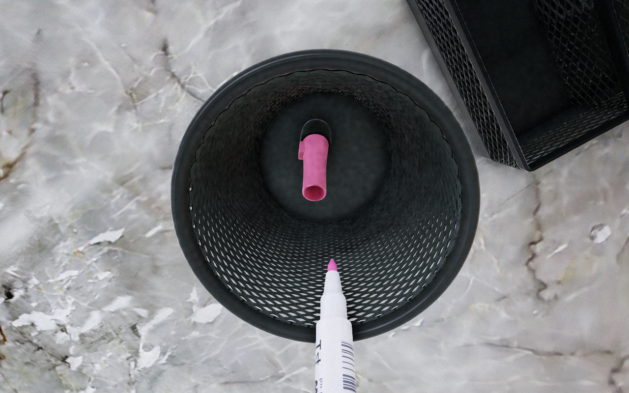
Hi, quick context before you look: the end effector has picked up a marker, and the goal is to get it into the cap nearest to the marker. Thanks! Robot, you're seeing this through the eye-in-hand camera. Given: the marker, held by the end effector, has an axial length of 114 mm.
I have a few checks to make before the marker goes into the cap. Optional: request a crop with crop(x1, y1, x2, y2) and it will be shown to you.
crop(220, 130, 470, 380)
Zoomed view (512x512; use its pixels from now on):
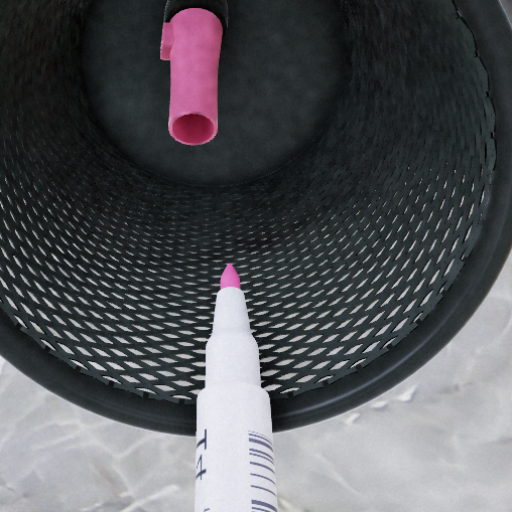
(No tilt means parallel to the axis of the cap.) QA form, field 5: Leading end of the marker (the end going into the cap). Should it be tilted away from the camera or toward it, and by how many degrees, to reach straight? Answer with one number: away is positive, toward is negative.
-5°
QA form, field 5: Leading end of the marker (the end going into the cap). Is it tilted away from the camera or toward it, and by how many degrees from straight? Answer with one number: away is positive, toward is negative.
5°
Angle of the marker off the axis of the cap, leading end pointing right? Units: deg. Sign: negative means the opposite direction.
0
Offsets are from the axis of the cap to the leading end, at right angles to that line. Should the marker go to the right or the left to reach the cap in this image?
The left
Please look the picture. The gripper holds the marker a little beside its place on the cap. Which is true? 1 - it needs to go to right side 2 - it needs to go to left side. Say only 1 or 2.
2
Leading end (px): (229, 264)
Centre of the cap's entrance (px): (193, 128)
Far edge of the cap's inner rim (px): (193, 143)
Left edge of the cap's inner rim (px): (171, 129)
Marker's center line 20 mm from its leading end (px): (232, 371)
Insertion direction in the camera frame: [0.01, -0.72, 0.69]
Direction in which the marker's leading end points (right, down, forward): [0.02, -0.66, 0.75]
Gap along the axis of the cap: 34.2 mm
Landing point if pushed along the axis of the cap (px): (225, 128)
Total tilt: 5 deg
